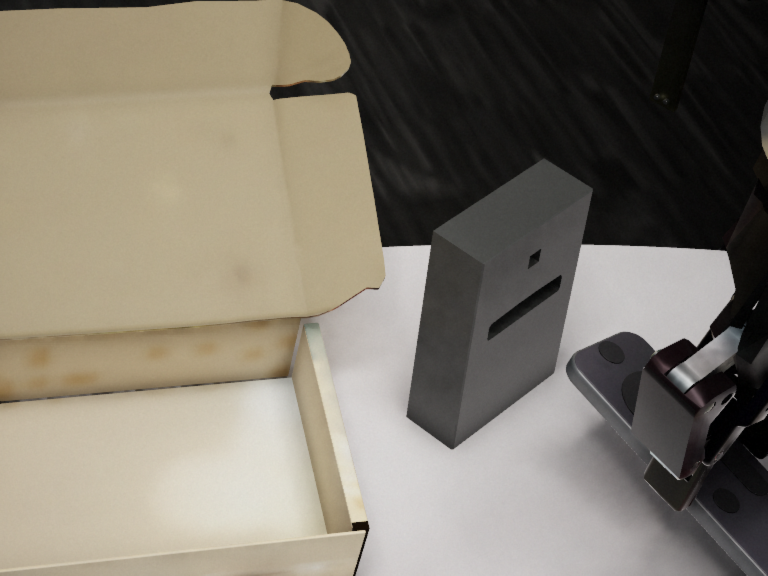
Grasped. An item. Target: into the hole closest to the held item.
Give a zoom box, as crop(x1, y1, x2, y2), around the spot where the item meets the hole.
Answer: crop(298, 106, 768, 576)
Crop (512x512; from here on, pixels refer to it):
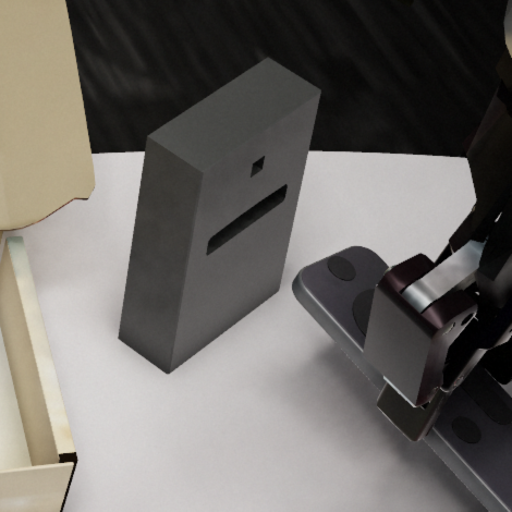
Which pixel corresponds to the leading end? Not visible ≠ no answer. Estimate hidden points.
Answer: (323, 261)
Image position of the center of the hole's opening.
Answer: (247, 218)
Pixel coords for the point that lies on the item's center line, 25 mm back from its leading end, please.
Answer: (366, 307)
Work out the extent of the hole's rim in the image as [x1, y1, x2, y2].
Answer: [206, 185, 287, 253]
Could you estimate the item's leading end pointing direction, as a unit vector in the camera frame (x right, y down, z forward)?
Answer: [-0.62, -0.70, 0.35]
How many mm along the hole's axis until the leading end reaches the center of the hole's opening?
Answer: 34 mm
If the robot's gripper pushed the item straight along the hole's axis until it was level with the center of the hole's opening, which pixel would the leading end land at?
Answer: (256, 216)
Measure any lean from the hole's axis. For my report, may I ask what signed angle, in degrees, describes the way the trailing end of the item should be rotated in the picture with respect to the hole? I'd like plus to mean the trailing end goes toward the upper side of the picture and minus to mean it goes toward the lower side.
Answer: +13°
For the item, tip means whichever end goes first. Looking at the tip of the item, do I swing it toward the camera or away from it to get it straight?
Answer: Away
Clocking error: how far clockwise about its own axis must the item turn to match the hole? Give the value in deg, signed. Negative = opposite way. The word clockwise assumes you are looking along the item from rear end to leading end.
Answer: -11
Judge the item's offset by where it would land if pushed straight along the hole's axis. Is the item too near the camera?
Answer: No
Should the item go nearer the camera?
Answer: Yes
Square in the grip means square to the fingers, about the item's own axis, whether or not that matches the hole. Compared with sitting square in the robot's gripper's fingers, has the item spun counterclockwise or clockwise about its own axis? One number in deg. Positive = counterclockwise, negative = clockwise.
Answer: -11
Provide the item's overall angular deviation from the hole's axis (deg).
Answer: 14
